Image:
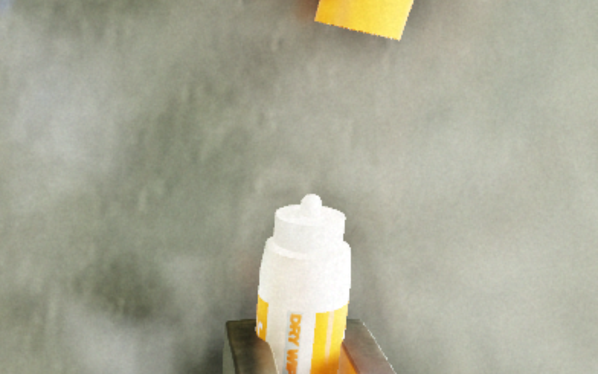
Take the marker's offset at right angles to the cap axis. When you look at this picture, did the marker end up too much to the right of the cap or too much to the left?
right

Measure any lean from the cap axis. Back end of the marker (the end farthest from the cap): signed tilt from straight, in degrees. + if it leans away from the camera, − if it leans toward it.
6°

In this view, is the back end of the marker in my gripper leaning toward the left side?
No

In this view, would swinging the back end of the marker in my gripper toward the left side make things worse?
No
